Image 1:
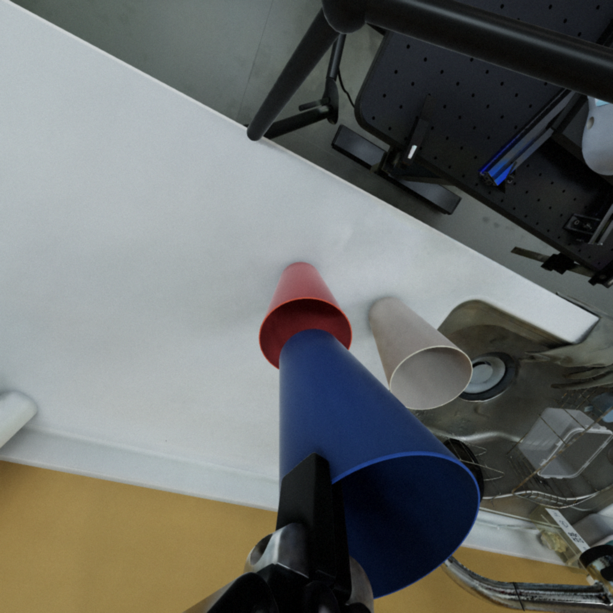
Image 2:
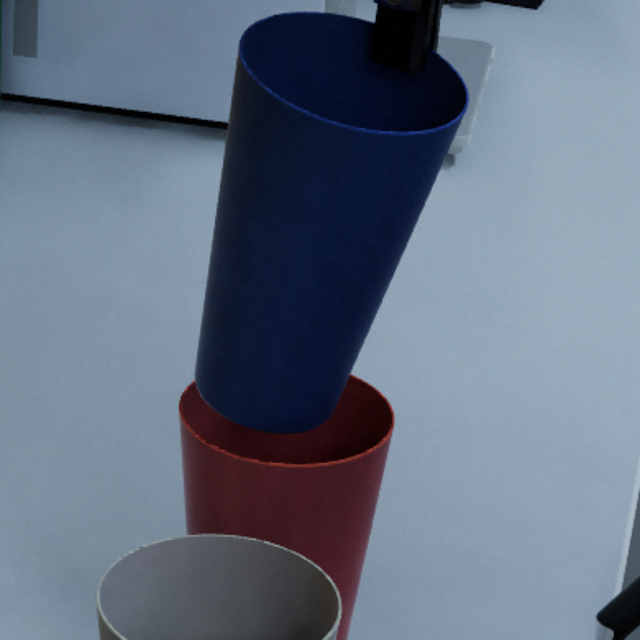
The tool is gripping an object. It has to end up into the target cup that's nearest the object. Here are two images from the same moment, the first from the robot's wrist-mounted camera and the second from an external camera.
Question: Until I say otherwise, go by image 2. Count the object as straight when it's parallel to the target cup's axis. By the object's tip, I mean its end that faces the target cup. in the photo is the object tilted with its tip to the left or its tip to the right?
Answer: left
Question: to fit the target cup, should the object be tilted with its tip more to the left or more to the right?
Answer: right
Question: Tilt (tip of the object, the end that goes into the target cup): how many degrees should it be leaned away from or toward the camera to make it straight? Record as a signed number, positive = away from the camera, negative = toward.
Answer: -6°
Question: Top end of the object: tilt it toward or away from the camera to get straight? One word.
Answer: away
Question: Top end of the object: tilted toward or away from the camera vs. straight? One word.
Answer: toward
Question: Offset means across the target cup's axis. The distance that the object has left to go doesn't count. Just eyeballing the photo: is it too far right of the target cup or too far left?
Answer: It's too far left.
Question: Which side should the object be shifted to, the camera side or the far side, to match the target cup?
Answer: The far side, 6.7 mm.
